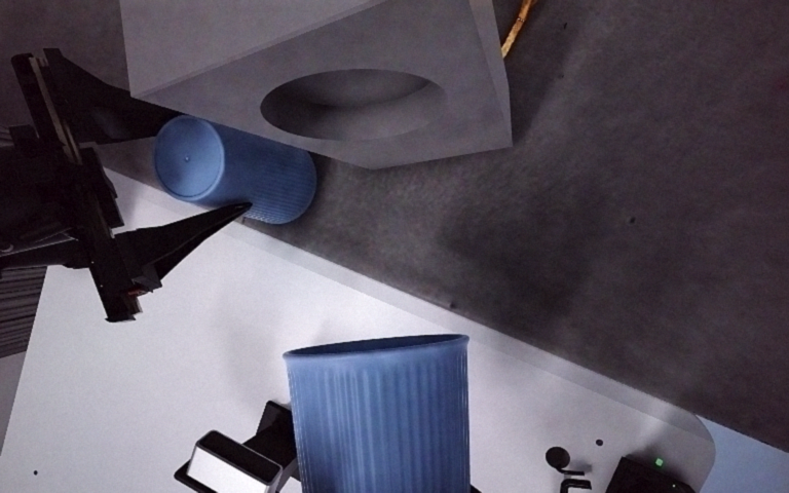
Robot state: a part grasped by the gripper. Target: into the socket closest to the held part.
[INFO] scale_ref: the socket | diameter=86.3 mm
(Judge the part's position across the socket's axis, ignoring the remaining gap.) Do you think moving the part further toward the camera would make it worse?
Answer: Yes
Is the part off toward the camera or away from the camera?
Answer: toward the camera
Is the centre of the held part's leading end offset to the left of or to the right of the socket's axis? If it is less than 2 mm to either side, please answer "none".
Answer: none
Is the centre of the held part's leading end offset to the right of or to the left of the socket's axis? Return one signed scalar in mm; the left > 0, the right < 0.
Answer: -0.3
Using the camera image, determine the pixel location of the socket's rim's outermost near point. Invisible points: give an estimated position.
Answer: (353, 69)
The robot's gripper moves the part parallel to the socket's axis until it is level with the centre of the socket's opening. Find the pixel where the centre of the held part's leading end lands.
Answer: (357, 107)
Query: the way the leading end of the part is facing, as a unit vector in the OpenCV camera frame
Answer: [-0.09, -0.97, 0.22]
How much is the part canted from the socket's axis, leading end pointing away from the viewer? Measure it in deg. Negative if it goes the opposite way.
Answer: 15
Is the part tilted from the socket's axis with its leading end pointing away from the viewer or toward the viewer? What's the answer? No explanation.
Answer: away
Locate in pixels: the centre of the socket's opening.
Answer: (357, 114)
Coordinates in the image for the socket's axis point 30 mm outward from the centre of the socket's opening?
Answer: (363, 177)
